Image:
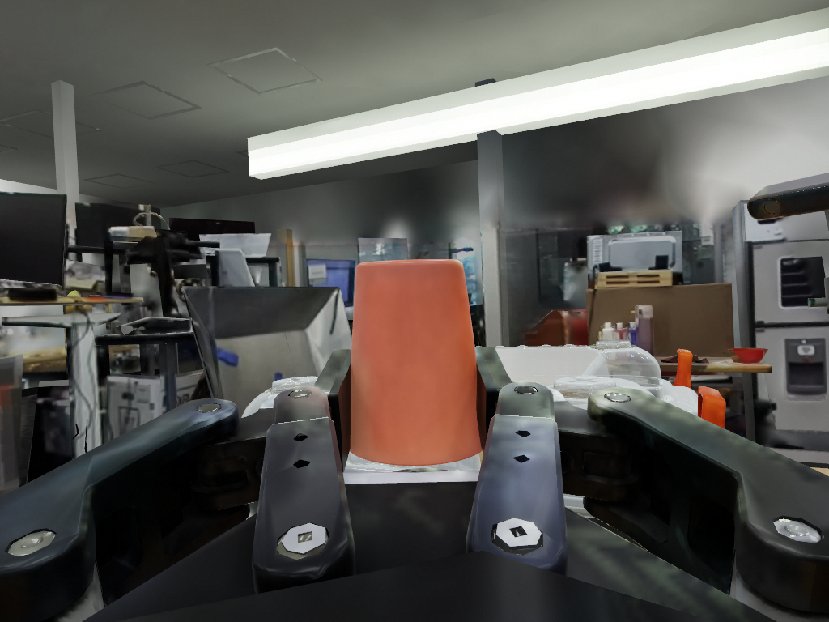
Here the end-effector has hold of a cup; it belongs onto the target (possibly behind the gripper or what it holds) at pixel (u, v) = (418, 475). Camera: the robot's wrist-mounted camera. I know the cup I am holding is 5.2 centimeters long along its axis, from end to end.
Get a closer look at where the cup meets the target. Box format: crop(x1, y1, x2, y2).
crop(240, 270, 550, 580)
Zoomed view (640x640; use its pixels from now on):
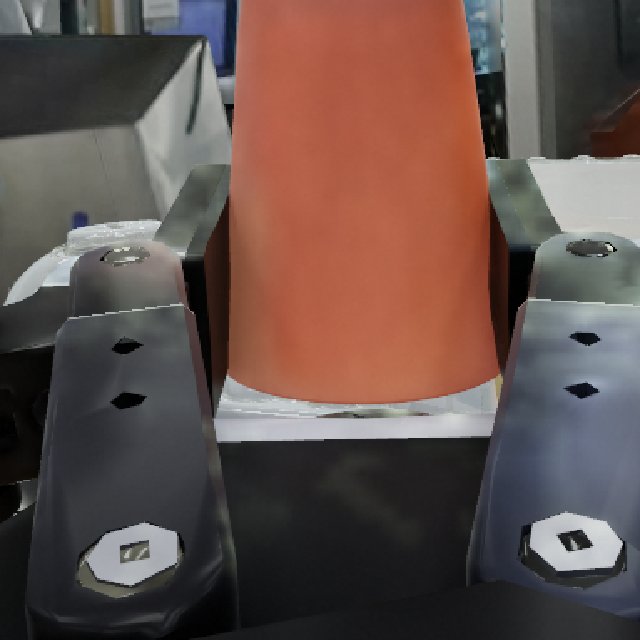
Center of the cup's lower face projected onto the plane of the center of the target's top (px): (368, 429)

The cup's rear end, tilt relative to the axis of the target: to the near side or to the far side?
Near side

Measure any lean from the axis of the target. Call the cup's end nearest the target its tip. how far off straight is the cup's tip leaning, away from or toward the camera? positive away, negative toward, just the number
+3.1°
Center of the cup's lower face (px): (365, 357)
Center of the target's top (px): (369, 424)
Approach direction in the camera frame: [0.04, 1.00, 0.01]
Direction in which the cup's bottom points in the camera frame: [0.04, 1.00, 0.07]
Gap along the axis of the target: 10.2 mm
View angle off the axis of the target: 71.9 degrees

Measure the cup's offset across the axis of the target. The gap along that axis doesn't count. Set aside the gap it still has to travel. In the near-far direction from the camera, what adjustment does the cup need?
Move it farther from the camera.

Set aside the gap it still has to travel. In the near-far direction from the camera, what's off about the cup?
It's too near the camera.
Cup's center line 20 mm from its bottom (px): (359, 216)
